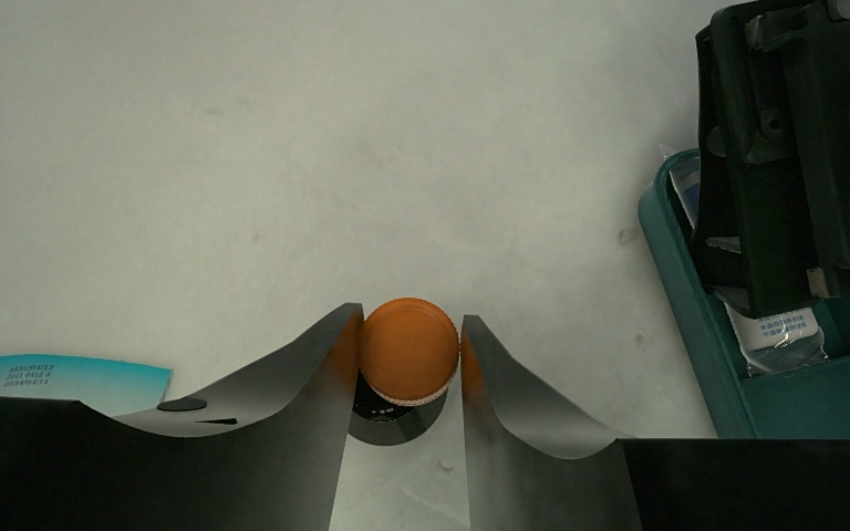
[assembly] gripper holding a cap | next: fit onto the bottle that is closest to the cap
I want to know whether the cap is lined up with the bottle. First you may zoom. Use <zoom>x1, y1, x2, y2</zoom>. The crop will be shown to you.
<zoom>290, 270, 540, 520</zoom>
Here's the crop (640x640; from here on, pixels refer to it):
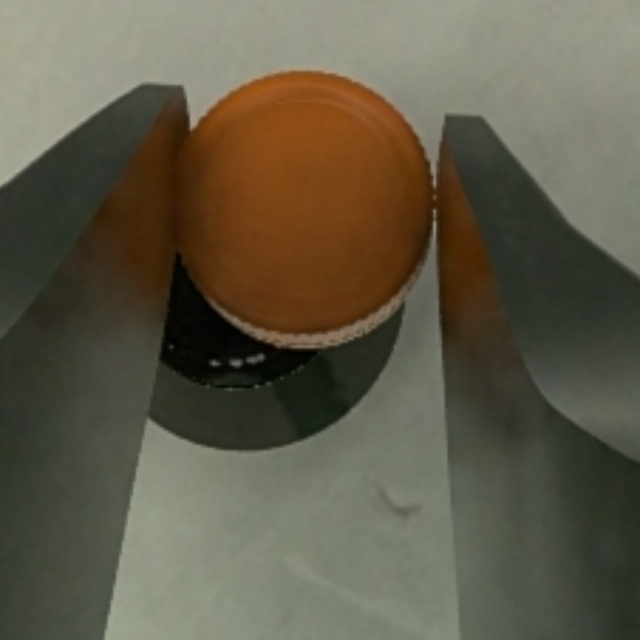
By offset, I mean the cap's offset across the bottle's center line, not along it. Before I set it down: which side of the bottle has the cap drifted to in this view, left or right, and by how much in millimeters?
Right, 10 millimeters
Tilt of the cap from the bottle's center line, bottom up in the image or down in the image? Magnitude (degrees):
0 degrees
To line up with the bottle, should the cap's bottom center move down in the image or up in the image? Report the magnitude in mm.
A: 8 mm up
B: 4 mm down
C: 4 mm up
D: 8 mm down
B
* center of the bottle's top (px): (226, 256)
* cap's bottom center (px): (306, 219)
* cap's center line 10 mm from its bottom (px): (303, 206)
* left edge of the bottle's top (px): (124, 256)
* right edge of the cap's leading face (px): (431, 219)
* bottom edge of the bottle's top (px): (223, 362)
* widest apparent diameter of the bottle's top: 209 px
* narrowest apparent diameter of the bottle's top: 201 px
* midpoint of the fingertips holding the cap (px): (307, 80)
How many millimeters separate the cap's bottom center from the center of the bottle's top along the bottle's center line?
Can't tell exactly when looking along the axis: probably 0 to 6 mm. A side view would settle it.
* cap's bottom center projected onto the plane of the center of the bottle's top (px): (307, 222)
